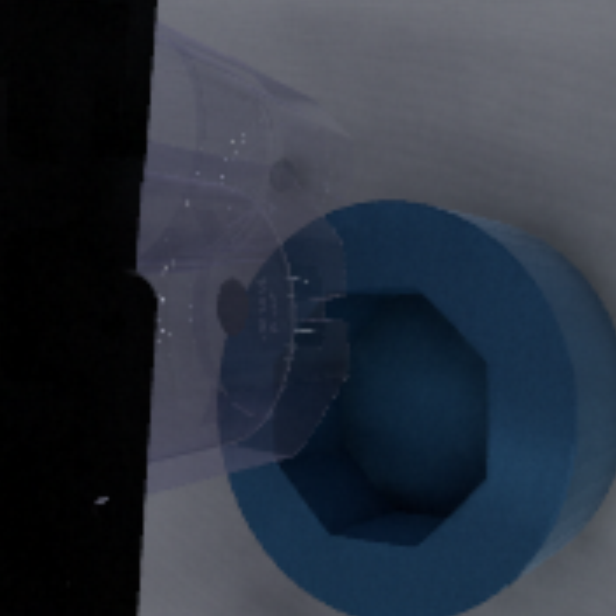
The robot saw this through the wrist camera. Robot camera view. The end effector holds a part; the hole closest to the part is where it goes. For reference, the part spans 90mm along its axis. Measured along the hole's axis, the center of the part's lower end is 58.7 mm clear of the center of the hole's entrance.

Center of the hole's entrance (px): (372, 416)
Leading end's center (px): (259, 313)
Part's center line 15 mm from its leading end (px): (201, 315)
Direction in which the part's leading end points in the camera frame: [0.89, 0.00, 0.46]
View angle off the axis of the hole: 33°
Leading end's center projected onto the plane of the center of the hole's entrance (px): (395, 315)
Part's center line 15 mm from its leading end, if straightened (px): (212, 313)

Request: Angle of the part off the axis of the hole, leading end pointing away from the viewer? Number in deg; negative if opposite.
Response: -15

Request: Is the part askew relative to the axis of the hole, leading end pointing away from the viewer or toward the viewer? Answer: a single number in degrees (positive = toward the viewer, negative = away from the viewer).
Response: 15

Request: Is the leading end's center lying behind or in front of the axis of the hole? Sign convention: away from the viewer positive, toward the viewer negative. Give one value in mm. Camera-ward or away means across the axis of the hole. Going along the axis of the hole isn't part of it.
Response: -10

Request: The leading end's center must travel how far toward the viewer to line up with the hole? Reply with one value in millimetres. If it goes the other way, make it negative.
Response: -10

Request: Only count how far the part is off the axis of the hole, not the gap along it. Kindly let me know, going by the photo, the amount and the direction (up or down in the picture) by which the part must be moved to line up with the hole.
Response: Down, 28 mm

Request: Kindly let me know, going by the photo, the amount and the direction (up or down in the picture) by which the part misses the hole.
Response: Up, 28 mm
